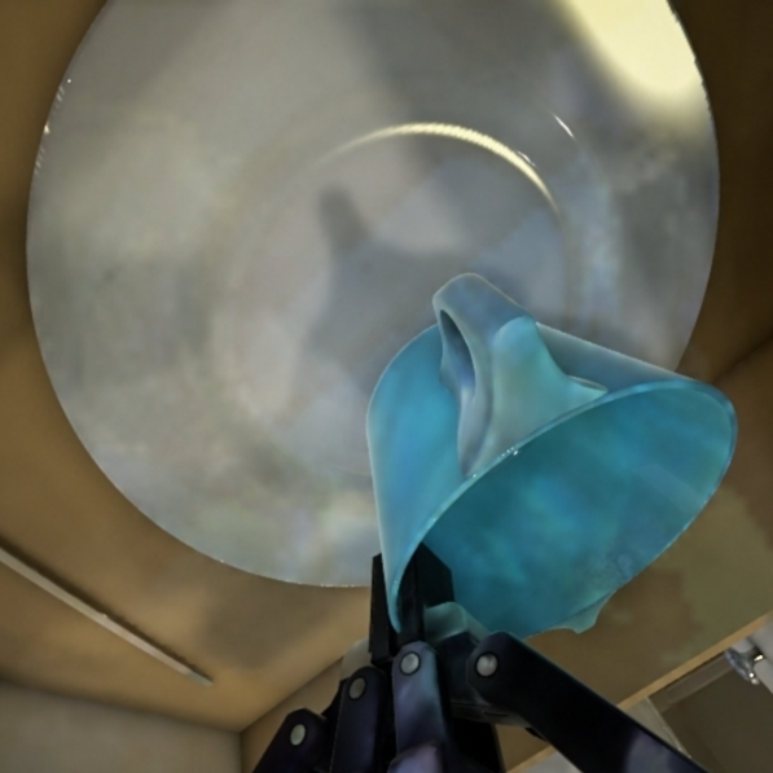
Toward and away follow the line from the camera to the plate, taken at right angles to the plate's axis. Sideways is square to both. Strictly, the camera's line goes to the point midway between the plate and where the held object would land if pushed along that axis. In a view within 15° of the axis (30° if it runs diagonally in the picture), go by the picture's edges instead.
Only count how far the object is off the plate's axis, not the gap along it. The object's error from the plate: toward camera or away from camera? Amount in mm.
Away from camera, 9.6 mm.
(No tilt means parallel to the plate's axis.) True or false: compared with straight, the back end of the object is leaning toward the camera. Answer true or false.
false
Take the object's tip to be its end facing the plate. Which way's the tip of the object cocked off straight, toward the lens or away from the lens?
Toward
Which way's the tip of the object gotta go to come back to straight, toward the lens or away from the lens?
Away
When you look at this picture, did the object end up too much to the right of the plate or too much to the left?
right
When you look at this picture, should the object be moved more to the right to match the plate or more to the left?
left
